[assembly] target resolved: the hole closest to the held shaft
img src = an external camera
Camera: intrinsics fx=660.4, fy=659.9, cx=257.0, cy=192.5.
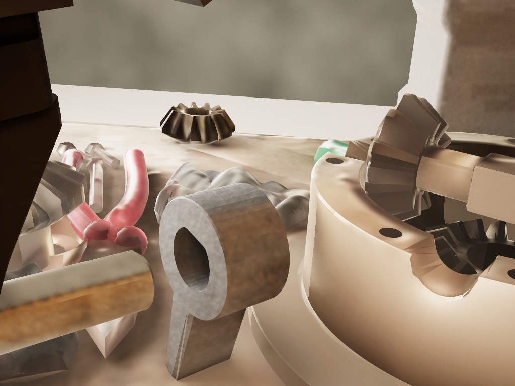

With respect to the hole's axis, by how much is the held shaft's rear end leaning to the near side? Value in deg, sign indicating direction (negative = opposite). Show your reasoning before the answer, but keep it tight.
If it were straight, the held shaft would be seen about 65° from end-on
It's seen about 62° from end-on
Its rear end leans 65 - 62 = 3° to the near side, so its leading end points to the far side
=> 3
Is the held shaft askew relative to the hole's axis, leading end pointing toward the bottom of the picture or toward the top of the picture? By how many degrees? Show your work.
Leading end at (141, 278)
30 mm back along its center line: (54, 303)
If it were straight, that would be at (53, 305)
The difference has a component of 1.9 px toward the top of the picture
At about 3.32 px/mm, that's 1.9 / 3.32 = 0.6 mm
Its rear end leans asin(0.6 / 30) = 1° that way, so its leading end points toward the bottom of the picture
=> 1 degree down
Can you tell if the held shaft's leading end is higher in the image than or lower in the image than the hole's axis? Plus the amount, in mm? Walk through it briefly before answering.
Leading end at (141, 278), hole at (190, 259)
Gap along the axis ≈ 18.7 mm
Pushed straight in, it lands at (189, 264)
Its miss has a component of 4.3 px toward the bottom of the picture
Scale that way ≈ 2.9 px/mm
Offset = 4.3 / 2.9 = 1.5 mm
=> 1.5 mm lower
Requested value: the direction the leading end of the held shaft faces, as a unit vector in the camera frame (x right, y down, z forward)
[0.76, -0.16, 0.63]
